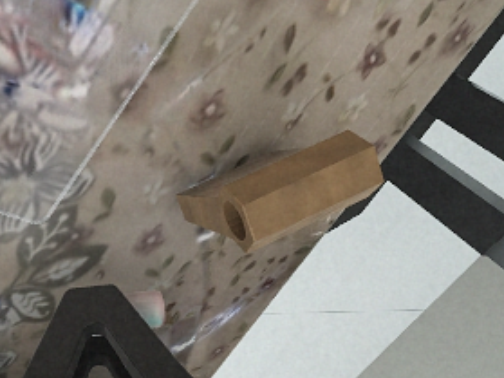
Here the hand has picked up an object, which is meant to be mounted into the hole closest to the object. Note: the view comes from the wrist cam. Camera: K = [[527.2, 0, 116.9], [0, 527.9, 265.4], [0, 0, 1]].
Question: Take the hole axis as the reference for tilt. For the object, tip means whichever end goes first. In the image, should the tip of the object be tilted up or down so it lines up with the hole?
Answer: up
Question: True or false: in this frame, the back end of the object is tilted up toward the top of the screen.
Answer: True
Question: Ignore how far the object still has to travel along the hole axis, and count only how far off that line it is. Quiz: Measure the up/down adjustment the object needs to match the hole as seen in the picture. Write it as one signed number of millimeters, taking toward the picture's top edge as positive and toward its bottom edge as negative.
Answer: +14 mm
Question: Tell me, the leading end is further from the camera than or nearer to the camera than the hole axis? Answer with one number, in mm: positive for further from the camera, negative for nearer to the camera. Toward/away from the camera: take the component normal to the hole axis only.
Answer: 4
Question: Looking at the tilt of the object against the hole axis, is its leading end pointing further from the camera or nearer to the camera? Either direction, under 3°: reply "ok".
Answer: ok
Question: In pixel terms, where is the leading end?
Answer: (162, 308)
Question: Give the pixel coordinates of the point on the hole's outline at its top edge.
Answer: (224, 201)
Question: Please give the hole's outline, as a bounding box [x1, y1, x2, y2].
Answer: [223, 200, 245, 240]
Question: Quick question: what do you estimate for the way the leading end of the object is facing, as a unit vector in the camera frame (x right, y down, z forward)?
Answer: [0.99, -0.12, 0.08]
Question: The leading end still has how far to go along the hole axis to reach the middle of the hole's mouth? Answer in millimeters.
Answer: 29 mm
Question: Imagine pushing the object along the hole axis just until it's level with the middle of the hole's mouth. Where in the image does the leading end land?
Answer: (251, 265)
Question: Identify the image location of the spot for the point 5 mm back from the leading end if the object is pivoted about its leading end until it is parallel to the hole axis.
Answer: (146, 315)
